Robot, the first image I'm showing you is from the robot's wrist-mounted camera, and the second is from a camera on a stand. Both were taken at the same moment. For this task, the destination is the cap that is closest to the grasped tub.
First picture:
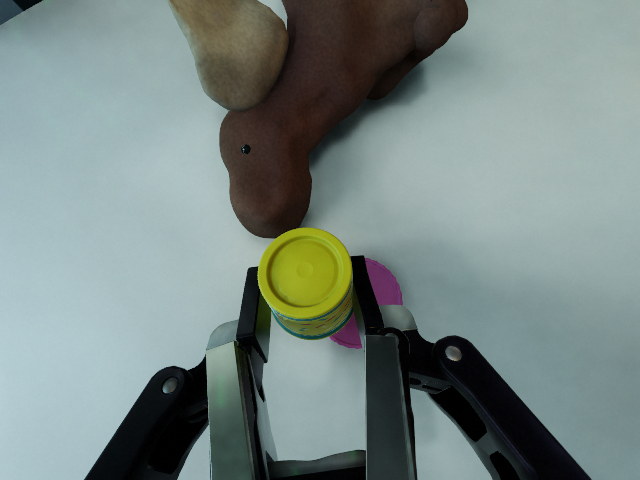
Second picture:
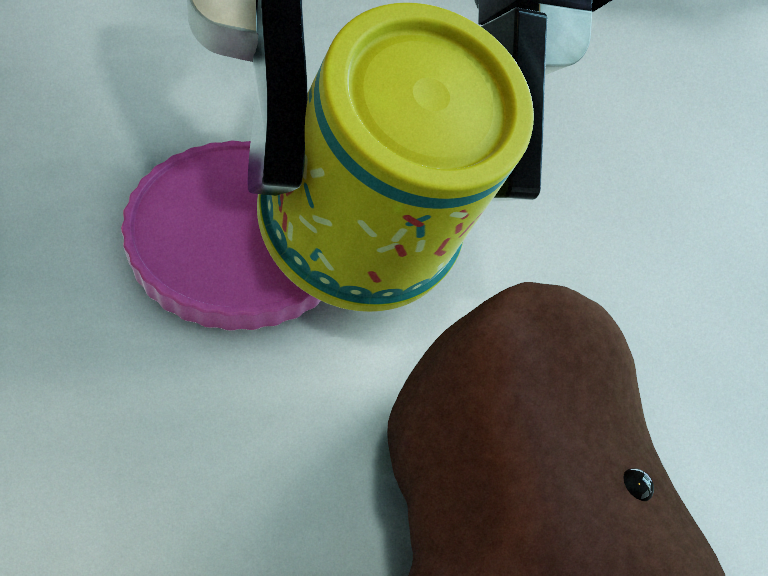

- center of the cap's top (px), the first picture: (358, 301)
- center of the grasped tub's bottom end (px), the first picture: (313, 295)
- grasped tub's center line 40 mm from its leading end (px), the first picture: (306, 274)
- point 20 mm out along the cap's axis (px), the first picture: (366, 303)
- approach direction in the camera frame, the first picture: [-0.07, 0.17, 0.98]
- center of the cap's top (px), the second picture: (241, 222)
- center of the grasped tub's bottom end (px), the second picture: (361, 214)
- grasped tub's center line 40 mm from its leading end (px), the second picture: (419, 114)
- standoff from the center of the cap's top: 9.8 mm
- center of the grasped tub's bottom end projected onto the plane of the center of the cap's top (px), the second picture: (356, 241)
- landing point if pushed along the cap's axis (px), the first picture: (312, 294)
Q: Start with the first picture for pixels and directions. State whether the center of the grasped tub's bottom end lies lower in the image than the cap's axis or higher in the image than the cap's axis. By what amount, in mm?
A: higher, 4.0 mm
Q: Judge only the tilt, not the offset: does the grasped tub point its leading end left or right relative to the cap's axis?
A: right
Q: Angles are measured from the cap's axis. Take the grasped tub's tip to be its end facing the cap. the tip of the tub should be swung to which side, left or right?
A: left
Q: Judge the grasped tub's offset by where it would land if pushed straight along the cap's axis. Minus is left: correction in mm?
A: 26.8 mm
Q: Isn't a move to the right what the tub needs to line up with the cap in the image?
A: Yes
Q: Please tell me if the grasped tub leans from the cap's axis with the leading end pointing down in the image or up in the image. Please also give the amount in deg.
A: down, 14°
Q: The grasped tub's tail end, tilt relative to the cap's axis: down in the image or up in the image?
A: up
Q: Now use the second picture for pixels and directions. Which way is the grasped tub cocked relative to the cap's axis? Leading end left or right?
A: left
